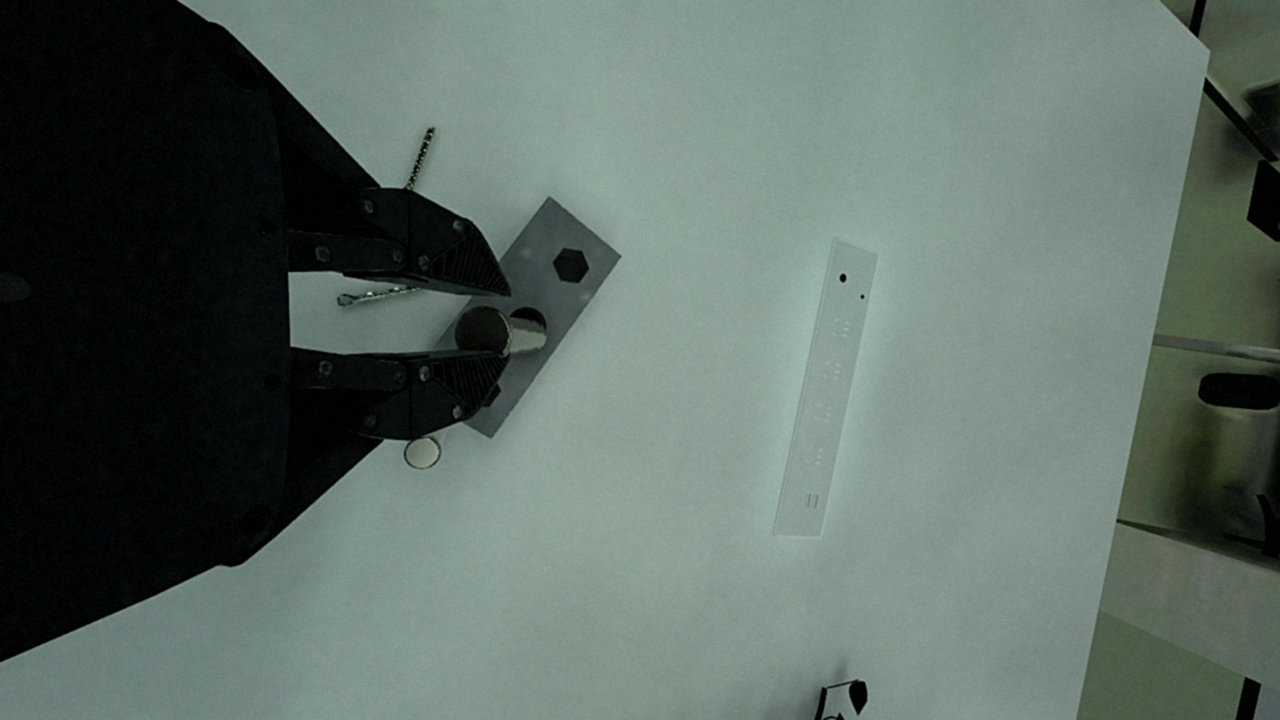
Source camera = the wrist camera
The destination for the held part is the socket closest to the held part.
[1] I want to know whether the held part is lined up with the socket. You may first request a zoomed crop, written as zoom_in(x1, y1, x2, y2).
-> zoom_in(460, 250, 630, 420)
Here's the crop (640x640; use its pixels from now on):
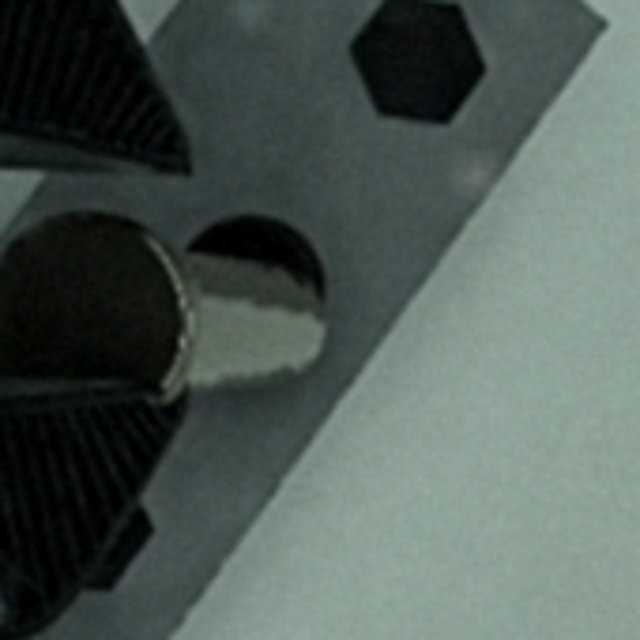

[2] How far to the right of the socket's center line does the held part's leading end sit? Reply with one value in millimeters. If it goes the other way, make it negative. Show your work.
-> Leading end at [266, 323], socket at [252, 286]
Gap along the axis ≈ 9.1 mm
Pushed straight in, it lands at [262, 322]
Its miss has a component of 9.0 px right
Scale that way ≈ 6.21 px/mm
Offset = 9.0 / 6.21 = 1.4 mm
=> 1.4

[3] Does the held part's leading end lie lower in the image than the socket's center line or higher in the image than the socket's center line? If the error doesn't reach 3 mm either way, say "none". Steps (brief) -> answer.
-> Leading end at [266, 323], socket at [252, 286]
Gap along the axis ≈ 9.1 mm
Pushed straight in, it lands at [262, 322]
Its miss has a component of 35.3 px toward the bottom of the picture
Scale that way ≈ 6.02 px/mm
Offset = 35.3 / 6.02 = 5.9 mm
=> Lower
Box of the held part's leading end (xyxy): [207, 262, 326, 383]
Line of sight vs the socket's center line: 4°
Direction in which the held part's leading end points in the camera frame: [0.07, -0.06, 1.00]
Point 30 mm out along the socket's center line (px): [267, 285]
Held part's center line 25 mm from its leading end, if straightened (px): [280, 325]
